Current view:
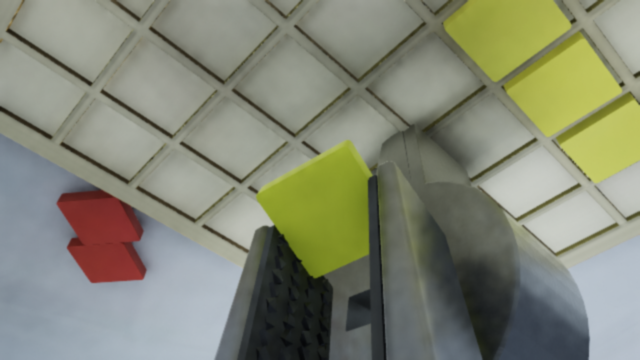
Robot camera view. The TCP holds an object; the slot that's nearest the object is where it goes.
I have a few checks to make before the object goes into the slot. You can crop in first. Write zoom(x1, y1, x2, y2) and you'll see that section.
zoom(230, 50, 540, 360)
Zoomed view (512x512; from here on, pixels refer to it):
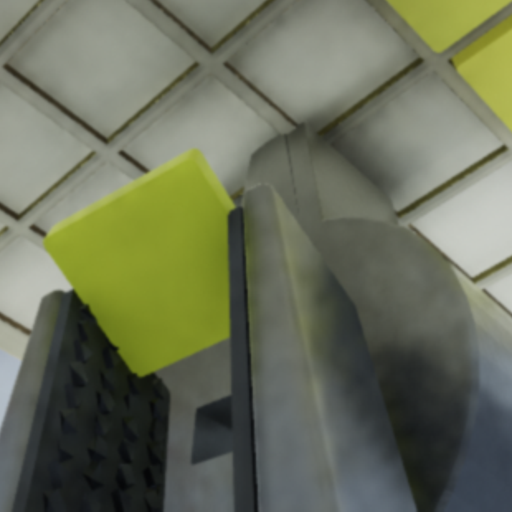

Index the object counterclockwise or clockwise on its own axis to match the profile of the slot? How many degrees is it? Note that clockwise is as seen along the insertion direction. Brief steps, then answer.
Across its leading end, its midline runs from (140, 370) to (290, 301)
Matched to the slot, that would run from (145, 358) to (287, 313)
So it's rolled about 14° counterclockwise
Answer: 14 degrees clockwise

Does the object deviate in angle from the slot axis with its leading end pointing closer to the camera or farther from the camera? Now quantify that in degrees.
10 degrees closer

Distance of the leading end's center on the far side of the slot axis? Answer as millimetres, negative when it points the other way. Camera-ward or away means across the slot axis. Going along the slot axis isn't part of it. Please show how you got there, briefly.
Leading end at (212, 337), slot at (263, 410)
Gap along the axis ≈ 17.2 mm
Pushed straight in, it lands at (290, 389)
Its miss has a component of 11.5 px closer to the camera
Scale that way ≈ 4.41 px/mm
Offset = 11.5 / 4.41 = 2.6 mm
Answer: -2.6

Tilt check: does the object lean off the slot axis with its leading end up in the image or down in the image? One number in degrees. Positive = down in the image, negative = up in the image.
21

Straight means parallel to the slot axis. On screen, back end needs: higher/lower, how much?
Lower, 21°
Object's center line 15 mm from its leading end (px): (156, 253)
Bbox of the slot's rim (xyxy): [190, 350, 346, 465]
